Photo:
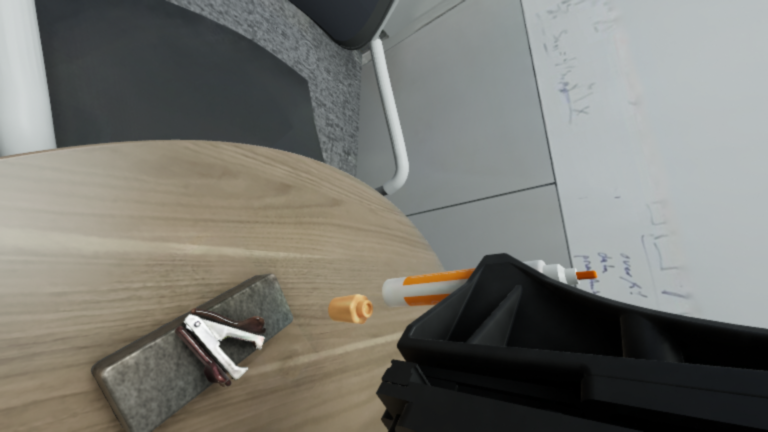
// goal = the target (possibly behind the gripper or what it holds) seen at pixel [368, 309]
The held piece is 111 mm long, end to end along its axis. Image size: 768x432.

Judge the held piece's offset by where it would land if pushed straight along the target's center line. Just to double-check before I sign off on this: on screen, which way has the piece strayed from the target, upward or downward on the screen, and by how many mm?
Upward, 10 mm

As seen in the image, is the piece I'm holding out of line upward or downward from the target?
upward

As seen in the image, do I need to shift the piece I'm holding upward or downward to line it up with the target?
downward

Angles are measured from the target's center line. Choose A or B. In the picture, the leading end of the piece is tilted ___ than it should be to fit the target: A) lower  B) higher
A

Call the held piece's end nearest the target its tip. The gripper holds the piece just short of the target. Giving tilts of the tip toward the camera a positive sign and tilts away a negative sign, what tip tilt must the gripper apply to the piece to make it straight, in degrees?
+3°

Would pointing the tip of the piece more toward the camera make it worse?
No

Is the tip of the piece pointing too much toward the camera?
No

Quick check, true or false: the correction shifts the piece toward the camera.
True

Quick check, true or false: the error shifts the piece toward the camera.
False
